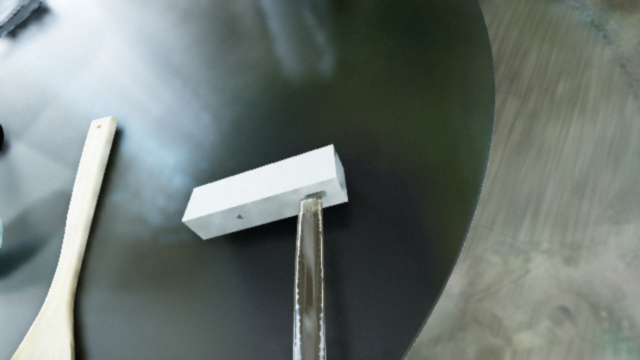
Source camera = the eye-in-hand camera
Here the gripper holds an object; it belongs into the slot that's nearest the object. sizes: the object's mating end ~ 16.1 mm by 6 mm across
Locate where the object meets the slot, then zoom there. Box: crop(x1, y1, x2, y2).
crop(250, 170, 360, 280)
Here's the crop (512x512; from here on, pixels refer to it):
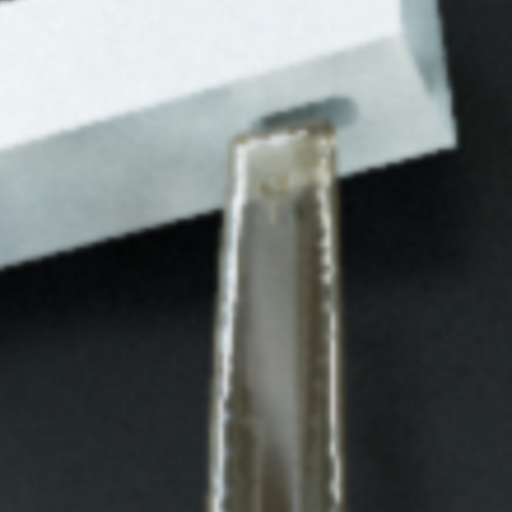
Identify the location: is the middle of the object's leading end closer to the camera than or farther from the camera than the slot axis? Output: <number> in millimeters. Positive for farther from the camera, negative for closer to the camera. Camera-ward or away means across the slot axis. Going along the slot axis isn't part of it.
-2.4
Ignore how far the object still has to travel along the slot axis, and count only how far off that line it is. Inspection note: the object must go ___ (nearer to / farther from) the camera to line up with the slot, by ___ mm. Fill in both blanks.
Farther from, 2.4 mm
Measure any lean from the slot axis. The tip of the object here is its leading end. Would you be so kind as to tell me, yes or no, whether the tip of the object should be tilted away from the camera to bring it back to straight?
No
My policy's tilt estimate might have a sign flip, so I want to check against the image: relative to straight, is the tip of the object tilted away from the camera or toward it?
The tip is tilted away from the camera.
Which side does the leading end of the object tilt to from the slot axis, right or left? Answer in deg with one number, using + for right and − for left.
1
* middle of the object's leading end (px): (282,134)
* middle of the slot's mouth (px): (305,121)
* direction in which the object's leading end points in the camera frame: [-0.02, -0.62, 0.78]
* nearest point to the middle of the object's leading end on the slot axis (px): (306,144)
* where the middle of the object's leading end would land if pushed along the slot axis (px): (282,111)
